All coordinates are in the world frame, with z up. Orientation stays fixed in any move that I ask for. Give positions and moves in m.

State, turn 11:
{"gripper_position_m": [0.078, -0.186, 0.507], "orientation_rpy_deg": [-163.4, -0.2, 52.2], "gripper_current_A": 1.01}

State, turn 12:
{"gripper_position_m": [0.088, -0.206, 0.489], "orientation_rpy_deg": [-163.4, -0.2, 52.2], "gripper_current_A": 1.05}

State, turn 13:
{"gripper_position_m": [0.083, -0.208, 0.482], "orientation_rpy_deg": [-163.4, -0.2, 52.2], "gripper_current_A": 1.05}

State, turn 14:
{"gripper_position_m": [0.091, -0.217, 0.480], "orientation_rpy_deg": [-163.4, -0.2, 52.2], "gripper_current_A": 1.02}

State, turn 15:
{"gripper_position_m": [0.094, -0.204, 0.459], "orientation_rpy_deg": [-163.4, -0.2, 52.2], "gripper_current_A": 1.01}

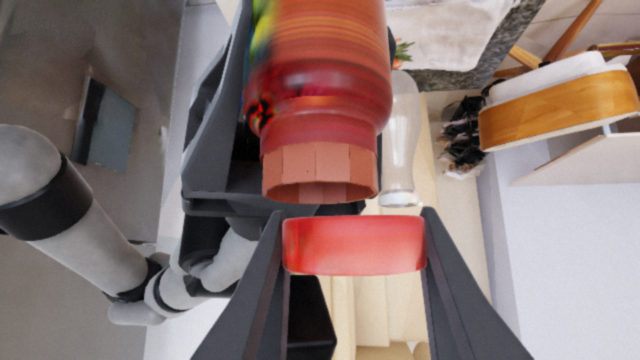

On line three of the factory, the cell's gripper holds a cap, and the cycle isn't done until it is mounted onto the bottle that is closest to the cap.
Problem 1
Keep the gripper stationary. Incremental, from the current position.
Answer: [0.000, 0.000, 0.000]
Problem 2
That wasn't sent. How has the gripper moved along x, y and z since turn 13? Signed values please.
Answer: [0.011, 0.004, -0.023]
